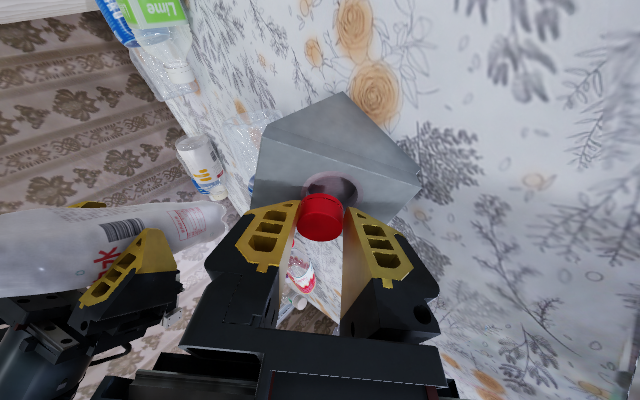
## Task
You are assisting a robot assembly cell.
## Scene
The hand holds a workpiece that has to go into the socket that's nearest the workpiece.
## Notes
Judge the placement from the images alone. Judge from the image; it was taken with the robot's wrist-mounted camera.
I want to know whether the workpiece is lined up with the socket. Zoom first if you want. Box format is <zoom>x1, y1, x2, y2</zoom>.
<zoom>240, 120, 370, 250</zoom>
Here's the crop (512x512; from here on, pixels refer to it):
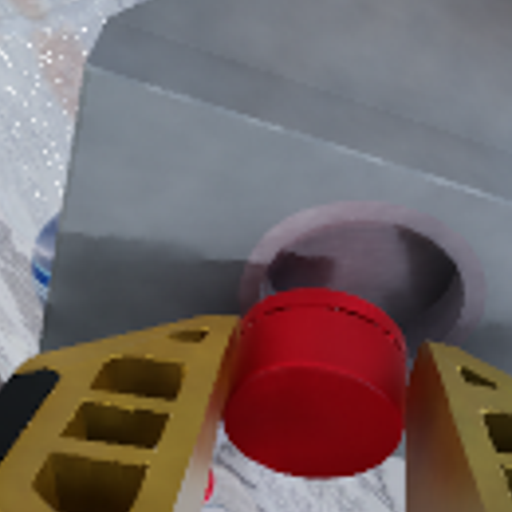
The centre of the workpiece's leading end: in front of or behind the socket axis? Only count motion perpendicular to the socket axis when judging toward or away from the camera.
behind
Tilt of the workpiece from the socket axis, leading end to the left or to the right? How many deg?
right, 3 deg
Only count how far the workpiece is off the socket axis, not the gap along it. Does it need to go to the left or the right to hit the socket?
right
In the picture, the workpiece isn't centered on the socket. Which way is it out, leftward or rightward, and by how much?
Leftward, 6.7 mm
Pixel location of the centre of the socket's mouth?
(360,300)
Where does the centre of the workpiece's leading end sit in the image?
(319,350)
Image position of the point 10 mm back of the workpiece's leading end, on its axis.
(314,395)
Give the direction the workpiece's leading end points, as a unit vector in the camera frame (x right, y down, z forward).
[0.10, -0.70, 0.71]
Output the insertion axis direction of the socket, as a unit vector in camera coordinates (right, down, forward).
[0.04, -0.71, 0.70]
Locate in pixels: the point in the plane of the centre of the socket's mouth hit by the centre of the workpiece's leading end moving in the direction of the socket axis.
(320,326)
